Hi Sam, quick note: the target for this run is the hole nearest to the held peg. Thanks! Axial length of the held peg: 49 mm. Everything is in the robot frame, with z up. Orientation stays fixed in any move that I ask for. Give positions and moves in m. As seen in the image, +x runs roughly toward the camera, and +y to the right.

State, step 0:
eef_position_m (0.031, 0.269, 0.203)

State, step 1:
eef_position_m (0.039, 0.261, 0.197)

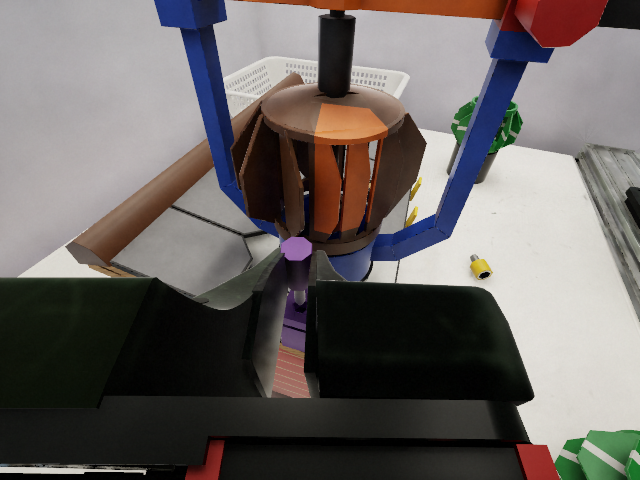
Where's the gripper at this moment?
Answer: (0.039, 0.261, 0.197)
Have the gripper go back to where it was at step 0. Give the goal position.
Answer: (0.031, 0.269, 0.203)
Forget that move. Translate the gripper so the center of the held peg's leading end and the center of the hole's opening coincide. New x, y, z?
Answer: (0.039, 0.261, 0.194)
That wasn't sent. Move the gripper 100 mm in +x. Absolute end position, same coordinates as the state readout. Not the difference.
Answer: (0.139, 0.261, 0.197)
